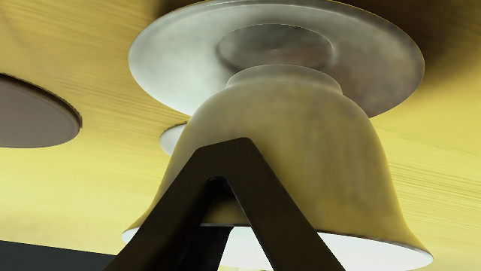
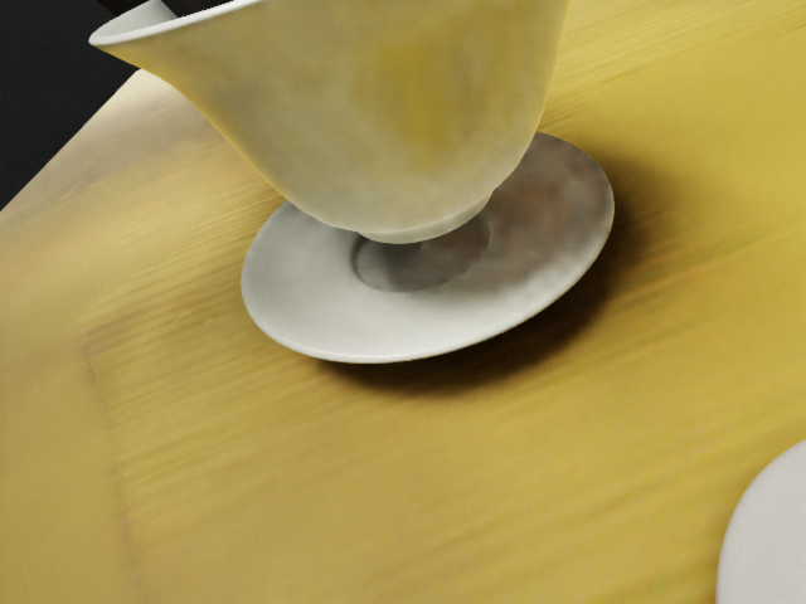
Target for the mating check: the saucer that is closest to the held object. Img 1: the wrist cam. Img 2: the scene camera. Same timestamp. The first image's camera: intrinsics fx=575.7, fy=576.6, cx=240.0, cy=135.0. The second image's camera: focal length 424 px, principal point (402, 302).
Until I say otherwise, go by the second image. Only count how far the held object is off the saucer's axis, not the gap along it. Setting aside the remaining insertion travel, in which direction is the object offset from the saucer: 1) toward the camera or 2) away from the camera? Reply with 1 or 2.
2
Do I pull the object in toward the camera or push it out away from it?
Pull it in toward the camera, 1.4 mm.
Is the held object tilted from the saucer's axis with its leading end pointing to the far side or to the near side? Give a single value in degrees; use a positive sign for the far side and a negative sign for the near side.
+1
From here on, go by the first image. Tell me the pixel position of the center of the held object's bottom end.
(283, 89)
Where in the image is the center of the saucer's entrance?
(273, 80)
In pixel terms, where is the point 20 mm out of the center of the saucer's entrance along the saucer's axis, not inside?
(271, 139)
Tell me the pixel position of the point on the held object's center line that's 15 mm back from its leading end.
(281, 133)
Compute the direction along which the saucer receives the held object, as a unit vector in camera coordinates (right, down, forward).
[0.06, -0.94, 0.34]
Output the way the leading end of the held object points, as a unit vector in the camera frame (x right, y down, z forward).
[0.08, -0.94, 0.32]
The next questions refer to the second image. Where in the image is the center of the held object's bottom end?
(419, 197)
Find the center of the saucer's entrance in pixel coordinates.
(412, 212)
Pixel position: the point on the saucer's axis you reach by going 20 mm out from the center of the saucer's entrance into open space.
(389, 136)
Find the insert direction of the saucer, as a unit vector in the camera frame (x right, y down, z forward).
[0.26, 0.69, 0.67]
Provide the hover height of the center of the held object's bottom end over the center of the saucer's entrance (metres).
0.0026 m
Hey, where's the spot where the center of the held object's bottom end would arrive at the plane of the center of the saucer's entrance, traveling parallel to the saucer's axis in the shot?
(422, 206)
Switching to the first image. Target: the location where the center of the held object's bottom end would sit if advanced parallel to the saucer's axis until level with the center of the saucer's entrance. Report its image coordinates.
(283, 81)
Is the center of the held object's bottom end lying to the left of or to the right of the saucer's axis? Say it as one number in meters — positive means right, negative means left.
+0.0032
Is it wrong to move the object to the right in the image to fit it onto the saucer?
Yes
